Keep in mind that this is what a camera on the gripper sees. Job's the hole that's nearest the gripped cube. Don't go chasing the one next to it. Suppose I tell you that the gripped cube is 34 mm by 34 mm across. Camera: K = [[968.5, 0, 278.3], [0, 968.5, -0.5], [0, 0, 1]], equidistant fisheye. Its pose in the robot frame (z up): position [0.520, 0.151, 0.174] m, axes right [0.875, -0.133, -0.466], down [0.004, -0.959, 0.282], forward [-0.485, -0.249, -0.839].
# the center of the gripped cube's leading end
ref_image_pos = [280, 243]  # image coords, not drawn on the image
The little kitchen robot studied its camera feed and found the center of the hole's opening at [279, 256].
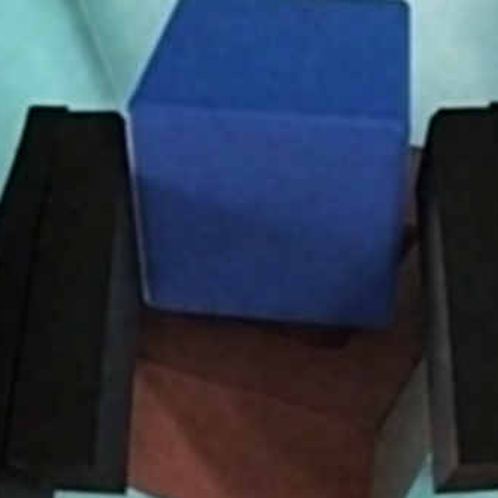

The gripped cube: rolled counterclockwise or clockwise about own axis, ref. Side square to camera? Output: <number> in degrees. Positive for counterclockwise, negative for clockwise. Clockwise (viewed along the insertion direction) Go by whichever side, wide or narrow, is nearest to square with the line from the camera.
-7

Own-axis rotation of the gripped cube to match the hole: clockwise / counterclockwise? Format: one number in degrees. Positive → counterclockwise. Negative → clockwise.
-19

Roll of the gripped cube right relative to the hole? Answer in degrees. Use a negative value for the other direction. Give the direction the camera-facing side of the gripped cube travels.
+19

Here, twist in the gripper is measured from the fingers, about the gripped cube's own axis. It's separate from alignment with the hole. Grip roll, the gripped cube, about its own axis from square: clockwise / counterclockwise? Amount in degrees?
Clockwise, 6 degrees

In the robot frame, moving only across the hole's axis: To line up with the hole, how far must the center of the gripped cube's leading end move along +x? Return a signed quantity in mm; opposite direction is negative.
-5

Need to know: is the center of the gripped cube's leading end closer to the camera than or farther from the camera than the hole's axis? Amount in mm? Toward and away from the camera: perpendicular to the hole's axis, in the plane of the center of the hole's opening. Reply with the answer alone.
Closer, 10 mm

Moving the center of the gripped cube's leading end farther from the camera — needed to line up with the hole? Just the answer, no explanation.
Yes

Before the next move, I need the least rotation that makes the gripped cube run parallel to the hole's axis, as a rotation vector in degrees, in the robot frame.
[-7, 1, 3]

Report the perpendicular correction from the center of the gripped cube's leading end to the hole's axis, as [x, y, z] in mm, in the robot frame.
[-4.9, 0.8, -9.1]

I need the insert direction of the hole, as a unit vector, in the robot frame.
[-0.15, -0.99, 0.00]

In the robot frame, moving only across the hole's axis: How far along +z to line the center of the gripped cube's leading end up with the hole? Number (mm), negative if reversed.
-9

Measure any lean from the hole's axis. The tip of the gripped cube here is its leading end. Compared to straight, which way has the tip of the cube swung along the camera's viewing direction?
Away from the camera

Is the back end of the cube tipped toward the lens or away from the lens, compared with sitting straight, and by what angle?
Toward the lens, 8°
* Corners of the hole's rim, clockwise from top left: [119, 283], [234, 181], [425, 227], [339, 353]
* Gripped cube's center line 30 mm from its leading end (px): [281, 70]
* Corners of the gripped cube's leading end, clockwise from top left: [190, 168], [397, 182], [391, 332], [143, 311]
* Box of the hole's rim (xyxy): [119, 181, 425, 353]
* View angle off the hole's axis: 56 degrees
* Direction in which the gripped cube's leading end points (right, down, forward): [0.00, 0.90, 0.44]
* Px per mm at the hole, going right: 6.2
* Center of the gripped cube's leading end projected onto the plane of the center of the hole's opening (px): [280, 293]
